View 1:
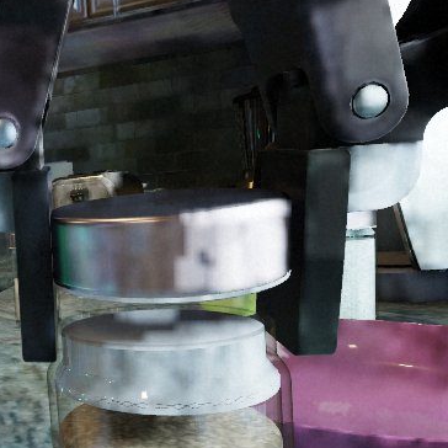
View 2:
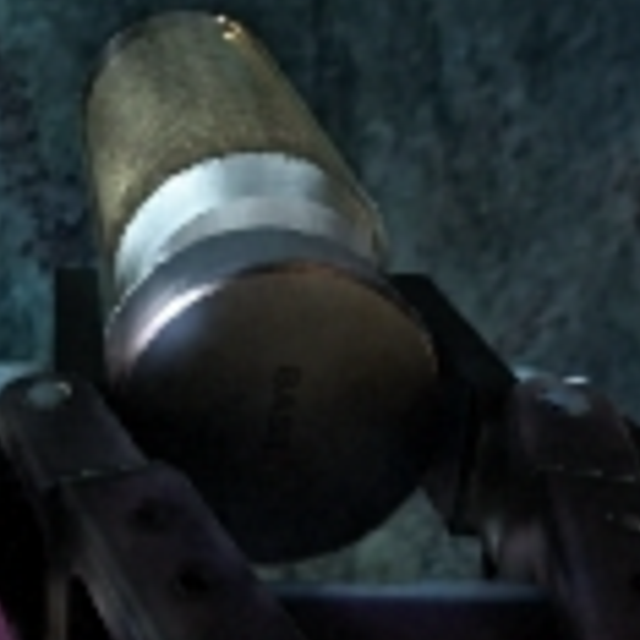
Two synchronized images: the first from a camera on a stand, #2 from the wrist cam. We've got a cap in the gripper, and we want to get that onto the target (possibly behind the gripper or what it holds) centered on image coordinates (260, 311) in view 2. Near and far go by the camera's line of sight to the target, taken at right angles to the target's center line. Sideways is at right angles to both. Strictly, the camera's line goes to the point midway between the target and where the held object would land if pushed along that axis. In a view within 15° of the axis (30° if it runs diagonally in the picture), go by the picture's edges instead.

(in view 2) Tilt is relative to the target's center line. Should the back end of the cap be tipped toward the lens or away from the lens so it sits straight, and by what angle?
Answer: Away from the lens, 6°
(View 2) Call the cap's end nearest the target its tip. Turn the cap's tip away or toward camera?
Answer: toward
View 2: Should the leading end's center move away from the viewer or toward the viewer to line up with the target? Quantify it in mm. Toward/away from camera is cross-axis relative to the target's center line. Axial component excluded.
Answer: toward, 3.7 mm
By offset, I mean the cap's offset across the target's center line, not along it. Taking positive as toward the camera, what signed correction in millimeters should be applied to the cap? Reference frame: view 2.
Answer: +3.7 mm
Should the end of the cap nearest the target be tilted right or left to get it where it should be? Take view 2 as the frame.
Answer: right
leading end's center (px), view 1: [162, 273]
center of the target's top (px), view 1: [156, 320]
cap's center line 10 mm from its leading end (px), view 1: [159, 224]
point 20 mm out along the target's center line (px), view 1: [151, 217]
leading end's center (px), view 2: [253, 374]
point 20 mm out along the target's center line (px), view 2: [292, 394]
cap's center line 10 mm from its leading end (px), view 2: [270, 411]
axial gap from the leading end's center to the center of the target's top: 8.5 mm
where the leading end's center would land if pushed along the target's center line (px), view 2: [242, 340]
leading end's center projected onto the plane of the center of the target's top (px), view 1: [164, 315]
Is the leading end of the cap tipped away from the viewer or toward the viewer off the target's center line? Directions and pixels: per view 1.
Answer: away
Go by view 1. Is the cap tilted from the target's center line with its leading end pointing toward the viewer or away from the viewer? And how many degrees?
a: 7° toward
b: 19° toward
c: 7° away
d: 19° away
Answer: c
